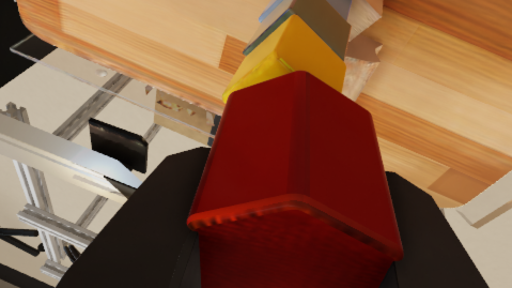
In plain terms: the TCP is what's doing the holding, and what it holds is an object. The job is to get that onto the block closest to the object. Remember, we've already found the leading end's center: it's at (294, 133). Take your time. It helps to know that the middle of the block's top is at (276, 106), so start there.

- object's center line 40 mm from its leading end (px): (286, 271)
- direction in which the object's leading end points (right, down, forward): [0.10, -0.58, 0.81]
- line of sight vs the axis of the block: 42 degrees
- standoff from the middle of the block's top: 16.5 mm
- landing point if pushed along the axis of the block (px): (305, 97)
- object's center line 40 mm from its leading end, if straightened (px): (249, 271)
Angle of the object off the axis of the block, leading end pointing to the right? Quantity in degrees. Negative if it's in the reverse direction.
-9
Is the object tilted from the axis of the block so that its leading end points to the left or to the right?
left
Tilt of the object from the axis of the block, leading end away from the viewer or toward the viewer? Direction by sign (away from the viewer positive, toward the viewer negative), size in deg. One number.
7
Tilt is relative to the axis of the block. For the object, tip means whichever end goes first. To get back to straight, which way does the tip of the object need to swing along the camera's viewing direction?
Toward the camera
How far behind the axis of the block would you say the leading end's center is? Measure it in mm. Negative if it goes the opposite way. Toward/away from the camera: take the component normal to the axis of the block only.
-8.1
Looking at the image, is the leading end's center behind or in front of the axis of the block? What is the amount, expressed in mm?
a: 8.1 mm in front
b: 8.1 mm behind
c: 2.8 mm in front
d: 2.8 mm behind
a
